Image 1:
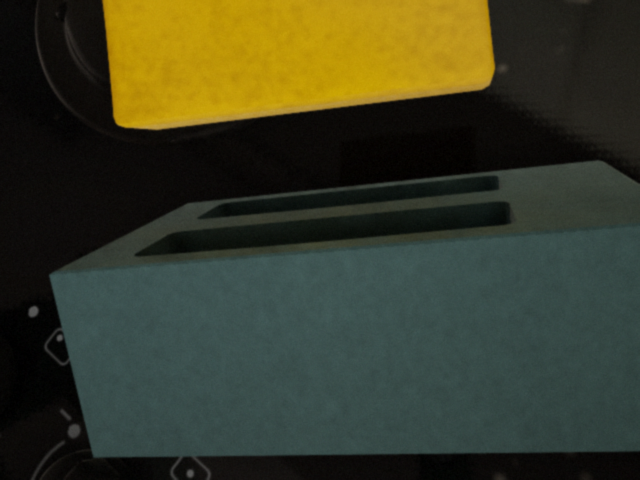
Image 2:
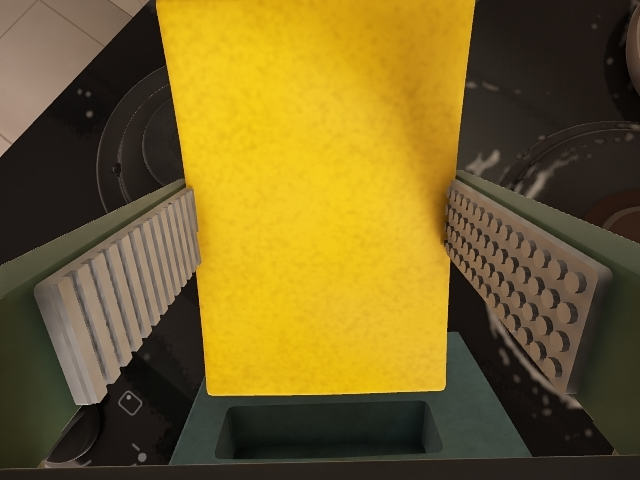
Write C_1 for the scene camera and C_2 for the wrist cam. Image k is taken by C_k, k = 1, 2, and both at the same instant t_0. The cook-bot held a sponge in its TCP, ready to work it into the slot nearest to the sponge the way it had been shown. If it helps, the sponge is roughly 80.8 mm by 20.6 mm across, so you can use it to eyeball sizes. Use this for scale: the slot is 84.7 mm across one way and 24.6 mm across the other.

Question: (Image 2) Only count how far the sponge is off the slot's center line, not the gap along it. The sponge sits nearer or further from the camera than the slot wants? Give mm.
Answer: Nearer, 2.0 mm.

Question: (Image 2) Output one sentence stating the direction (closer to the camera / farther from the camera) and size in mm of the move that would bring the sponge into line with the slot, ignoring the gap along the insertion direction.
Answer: Move it 2.0 mm farther from the camera.

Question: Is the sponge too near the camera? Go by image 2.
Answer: Yes

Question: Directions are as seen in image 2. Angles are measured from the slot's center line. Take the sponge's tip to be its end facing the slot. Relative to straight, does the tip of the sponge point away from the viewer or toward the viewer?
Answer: toward

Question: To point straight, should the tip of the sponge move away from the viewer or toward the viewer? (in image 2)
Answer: away

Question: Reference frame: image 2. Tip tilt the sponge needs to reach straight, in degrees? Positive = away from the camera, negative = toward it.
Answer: +7°
